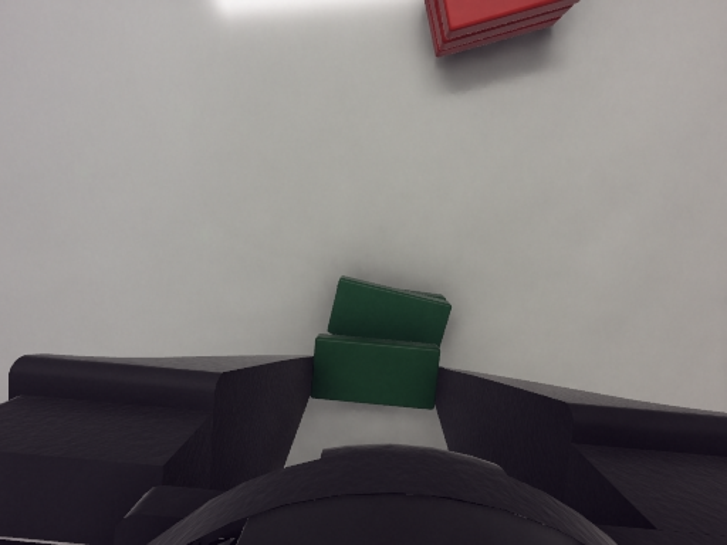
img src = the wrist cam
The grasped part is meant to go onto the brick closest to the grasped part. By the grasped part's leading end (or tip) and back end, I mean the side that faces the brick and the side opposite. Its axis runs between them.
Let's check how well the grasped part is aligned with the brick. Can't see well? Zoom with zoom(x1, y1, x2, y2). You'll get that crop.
zoom(270, 220, 520, 470)
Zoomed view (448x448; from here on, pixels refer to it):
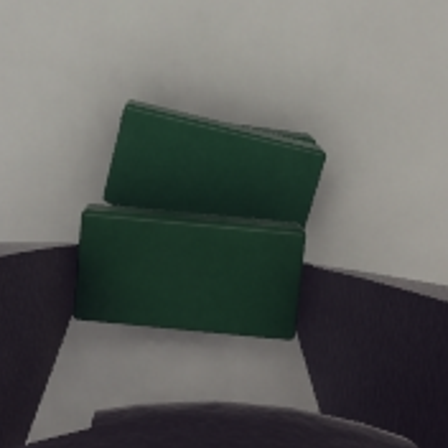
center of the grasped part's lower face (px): (188, 264)
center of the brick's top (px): (213, 178)
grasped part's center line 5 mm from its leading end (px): (188, 273)
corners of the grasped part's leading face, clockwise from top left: (86, 201), (300, 221), (289, 327), (77, 307)
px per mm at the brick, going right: 4.9
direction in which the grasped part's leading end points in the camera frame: [0.02, -0.07, 1.00]
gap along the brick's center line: 7 mm
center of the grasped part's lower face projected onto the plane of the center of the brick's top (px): (187, 249)

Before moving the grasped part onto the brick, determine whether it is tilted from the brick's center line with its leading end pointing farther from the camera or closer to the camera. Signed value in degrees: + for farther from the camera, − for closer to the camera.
6

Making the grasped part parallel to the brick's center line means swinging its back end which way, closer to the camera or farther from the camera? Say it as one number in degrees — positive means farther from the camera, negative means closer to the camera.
6

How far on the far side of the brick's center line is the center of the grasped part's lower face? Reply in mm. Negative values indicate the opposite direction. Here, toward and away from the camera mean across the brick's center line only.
15

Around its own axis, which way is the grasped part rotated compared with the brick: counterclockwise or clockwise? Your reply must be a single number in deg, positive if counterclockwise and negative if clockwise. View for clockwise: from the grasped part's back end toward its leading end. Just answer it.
9

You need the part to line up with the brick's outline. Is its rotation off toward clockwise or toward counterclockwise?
It's off toward counterclockwise.
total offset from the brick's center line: 16 mm
